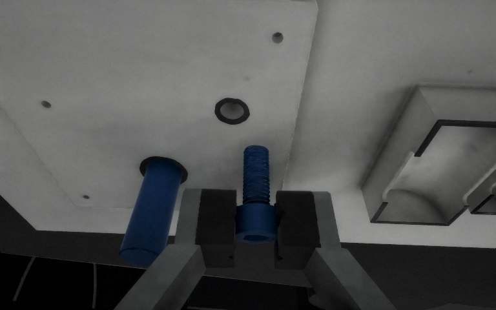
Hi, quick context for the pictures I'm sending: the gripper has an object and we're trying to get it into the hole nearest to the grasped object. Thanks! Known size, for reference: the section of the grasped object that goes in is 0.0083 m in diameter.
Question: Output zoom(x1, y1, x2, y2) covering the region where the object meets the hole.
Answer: zoom(140, 40, 340, 240)
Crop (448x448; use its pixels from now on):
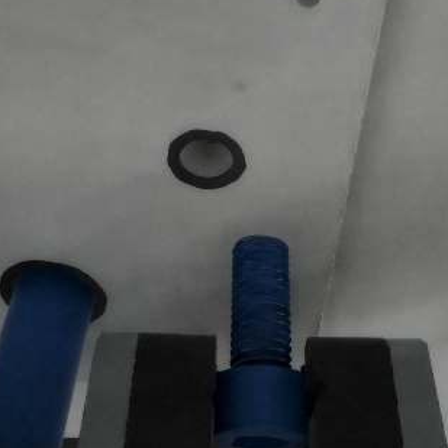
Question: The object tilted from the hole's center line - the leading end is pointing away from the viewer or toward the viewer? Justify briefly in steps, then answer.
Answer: Leading end at (260,248)
20 mm back along its center line: (259,378)
If it were straight, that would be at (259,364)
The difference has a component of 17.4 px away from the viewer
At about 4.28 px/mm, that's 17.4 / 4.28 = 4.1 mm
Its tail end leans asin(4.1 / 20) = 12° that way, so its leading end points toward the viewer
=> toward
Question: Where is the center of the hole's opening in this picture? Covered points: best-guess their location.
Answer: (206,160)
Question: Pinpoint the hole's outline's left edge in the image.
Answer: (179,159)
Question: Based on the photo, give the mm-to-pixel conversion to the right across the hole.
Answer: 6.1
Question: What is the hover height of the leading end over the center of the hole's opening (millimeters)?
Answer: 19.2 mm
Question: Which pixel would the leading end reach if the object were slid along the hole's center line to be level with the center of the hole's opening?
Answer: (261,163)
